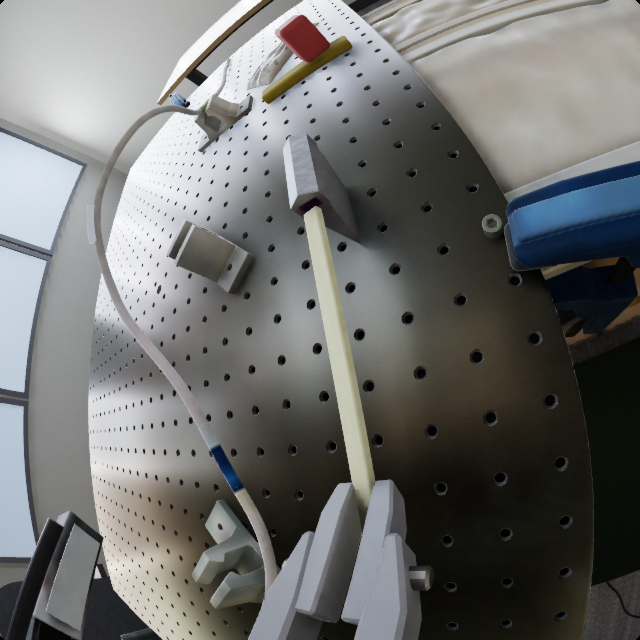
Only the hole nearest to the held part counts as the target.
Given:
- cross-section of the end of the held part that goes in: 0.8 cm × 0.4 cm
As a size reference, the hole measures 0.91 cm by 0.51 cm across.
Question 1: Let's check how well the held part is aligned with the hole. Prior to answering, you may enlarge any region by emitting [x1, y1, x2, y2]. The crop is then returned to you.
[280, 200, 380, 300]
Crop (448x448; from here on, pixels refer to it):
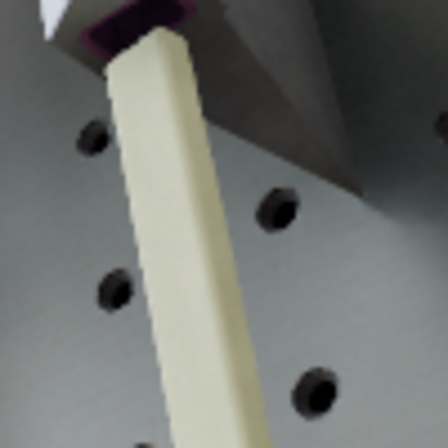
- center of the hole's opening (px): (137, 23)
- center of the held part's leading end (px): (144, 49)
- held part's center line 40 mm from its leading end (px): (222, 442)
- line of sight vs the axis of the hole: 48°
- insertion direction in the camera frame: [-0.15, -0.92, 0.35]
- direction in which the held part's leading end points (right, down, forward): [-0.17, -0.95, 0.27]
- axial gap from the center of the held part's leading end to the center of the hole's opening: 2.9 mm
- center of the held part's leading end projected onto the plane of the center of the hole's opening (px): (140, 27)

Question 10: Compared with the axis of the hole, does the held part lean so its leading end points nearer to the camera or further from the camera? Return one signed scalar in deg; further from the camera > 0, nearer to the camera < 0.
-5

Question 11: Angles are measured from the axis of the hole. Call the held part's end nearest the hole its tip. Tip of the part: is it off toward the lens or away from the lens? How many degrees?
Toward the lens, 5°

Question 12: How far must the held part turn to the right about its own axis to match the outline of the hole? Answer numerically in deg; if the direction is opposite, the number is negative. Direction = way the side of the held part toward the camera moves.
9

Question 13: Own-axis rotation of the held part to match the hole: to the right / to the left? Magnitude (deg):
right, 9°

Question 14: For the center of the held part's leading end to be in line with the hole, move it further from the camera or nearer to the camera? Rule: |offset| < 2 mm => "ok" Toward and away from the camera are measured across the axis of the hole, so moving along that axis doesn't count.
ok
